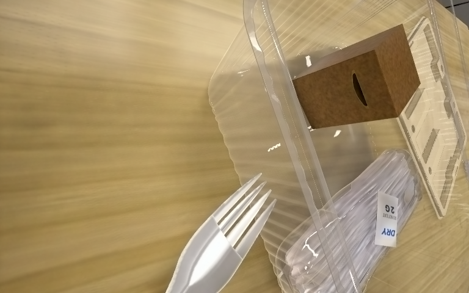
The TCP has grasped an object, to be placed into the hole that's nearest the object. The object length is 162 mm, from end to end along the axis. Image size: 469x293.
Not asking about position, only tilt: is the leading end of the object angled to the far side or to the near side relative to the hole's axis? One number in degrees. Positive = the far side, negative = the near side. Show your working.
If it were straight, the object would be seen about 60° from end-on
It's seen about 54° from end-on
Its tail end leans 60 - 54 = 6° to the near side, so its leading end points to the far side
Answer: +6

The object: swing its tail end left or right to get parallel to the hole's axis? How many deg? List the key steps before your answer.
Leading end at (269, 185)
50 mm back along its center line: (203, 266)
If it were straight, that would be at (196, 262)
The difference has a component of 7.5 px right
At about 2.58 px/mm, that's 7.5 / 2.58 = 2.9 mm
Its tail end leans asin(2.9 / 50) = 3° that way, so its leading end points left
Answer: 3° left
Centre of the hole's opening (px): (358, 90)
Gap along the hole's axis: 112.6 mm
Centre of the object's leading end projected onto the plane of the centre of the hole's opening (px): (359, 89)
